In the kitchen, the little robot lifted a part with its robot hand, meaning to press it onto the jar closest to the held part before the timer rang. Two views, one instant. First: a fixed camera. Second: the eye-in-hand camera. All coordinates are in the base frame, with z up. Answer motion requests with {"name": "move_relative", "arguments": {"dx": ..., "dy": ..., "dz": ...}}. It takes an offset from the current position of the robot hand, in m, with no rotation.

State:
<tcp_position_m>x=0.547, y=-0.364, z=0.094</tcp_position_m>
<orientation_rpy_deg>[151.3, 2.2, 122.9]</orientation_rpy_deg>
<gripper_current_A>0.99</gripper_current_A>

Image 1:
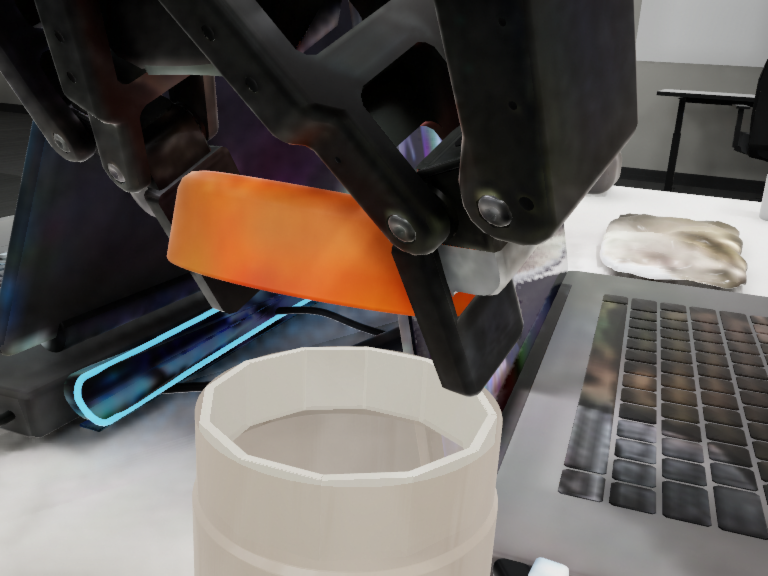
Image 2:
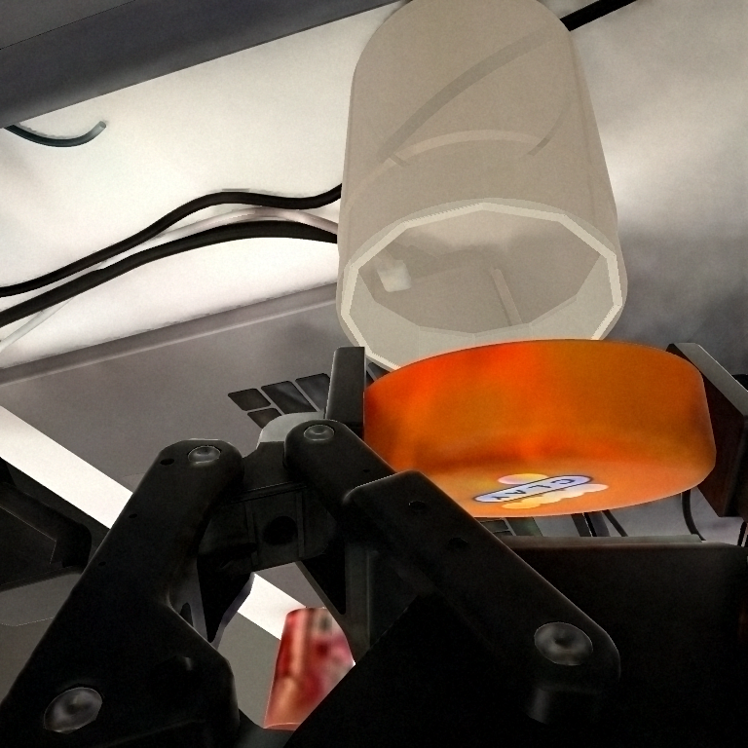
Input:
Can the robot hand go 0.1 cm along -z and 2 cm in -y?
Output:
{"name": "move_relative", "arguments": {"dx": 0.000, "dy": -0.020, "dz": -0.001}}
